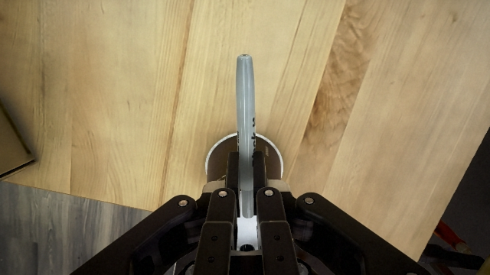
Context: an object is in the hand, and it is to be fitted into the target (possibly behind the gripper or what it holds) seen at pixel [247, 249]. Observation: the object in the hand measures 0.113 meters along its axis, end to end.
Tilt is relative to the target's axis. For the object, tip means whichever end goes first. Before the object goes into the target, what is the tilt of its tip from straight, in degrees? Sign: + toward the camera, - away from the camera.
-11°

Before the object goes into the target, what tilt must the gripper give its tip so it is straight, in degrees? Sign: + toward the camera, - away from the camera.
+11°

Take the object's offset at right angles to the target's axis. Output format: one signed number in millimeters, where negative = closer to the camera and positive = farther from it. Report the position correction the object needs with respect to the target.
4

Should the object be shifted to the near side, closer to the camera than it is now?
No

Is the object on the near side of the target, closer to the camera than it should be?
Yes

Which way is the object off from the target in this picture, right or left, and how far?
Right, 2 mm

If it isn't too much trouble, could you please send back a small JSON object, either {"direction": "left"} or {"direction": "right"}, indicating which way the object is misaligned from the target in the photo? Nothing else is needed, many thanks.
{"direction": "right"}

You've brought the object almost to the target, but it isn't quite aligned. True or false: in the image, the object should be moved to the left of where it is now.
True
